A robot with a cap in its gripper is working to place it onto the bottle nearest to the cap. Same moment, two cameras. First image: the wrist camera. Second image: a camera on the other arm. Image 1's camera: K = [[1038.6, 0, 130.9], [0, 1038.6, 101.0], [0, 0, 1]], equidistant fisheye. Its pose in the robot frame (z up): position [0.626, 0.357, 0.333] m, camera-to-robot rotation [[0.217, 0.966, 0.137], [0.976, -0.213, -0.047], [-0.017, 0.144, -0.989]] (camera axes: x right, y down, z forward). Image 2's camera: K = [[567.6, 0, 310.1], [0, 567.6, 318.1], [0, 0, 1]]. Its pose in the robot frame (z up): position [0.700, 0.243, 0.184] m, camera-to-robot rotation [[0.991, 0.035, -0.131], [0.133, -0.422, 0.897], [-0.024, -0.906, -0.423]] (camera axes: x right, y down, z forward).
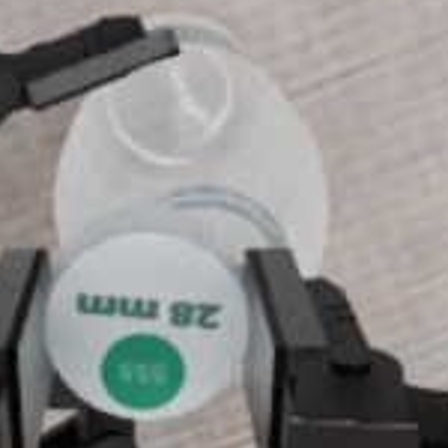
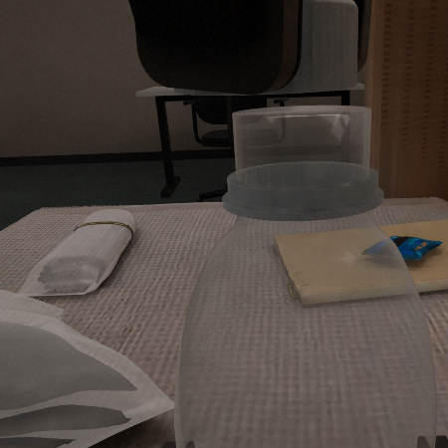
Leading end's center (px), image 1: (147, 298)
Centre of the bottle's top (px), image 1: (207, 305)
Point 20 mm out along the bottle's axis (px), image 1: (215, 351)
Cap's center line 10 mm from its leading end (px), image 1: (147, 320)
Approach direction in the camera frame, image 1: [0.02, -0.14, 0.99]
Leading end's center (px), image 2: (266, 89)
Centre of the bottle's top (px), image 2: (302, 110)
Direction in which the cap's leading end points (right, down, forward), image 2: [0.03, 0.91, 0.42]
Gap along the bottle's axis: 4.2 mm
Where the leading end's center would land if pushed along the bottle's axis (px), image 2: (268, 115)
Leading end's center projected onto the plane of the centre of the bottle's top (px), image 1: (147, 290)
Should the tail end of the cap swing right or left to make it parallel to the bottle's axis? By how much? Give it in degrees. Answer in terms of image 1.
0°
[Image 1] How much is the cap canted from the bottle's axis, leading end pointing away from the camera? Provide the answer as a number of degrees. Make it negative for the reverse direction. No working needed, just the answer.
0
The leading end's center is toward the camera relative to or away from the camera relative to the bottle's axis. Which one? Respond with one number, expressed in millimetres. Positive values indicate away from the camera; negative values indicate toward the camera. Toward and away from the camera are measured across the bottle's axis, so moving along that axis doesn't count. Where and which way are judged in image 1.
-3.4
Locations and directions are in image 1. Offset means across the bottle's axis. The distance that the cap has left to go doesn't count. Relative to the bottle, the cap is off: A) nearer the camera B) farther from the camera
A
